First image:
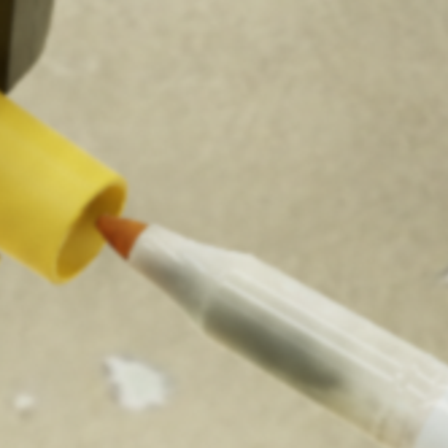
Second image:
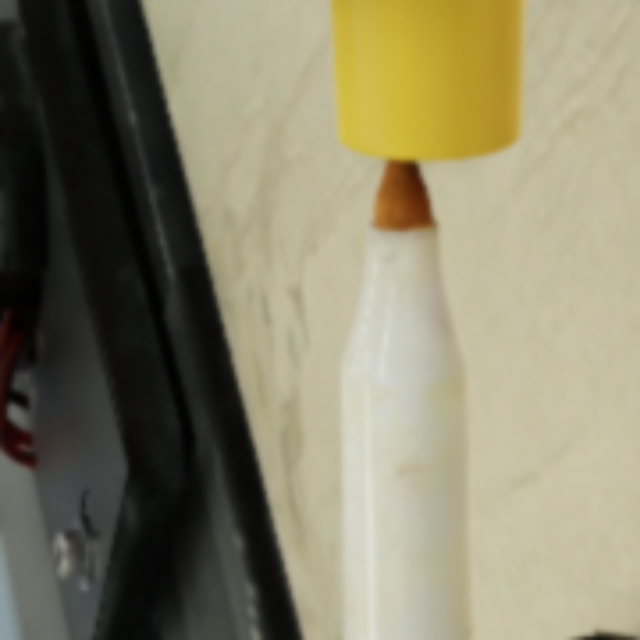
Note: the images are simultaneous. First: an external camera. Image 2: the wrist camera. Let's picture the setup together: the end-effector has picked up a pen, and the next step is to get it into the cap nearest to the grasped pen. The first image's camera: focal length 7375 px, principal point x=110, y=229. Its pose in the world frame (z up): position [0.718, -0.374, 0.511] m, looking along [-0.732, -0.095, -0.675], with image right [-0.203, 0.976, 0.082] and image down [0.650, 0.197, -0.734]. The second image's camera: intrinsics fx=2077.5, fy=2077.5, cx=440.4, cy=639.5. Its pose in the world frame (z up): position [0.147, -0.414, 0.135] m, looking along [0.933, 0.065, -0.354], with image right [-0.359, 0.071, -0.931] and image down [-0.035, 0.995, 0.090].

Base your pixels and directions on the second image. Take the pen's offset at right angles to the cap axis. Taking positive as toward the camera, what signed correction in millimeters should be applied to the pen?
-0.7 mm
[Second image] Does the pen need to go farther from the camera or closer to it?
Farther from the camera, by 0.7 mm.
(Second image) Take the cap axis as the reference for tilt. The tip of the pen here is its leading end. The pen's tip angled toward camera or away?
away
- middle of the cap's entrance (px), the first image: x=89, y=231
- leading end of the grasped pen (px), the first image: x=97, y=219
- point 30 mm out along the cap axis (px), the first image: x=374, y=421
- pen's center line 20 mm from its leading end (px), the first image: x=294, y=335
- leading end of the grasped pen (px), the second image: x=402, y=147
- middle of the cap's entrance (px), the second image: x=430, y=136
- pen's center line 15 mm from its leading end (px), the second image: x=406, y=390
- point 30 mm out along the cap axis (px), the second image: x=439, y=588
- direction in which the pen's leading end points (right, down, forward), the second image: [-0.01, -0.90, -0.43]
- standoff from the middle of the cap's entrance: 0.4 mm
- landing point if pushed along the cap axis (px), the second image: x=402, y=140
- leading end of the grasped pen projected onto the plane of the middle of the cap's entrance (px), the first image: x=93, y=217
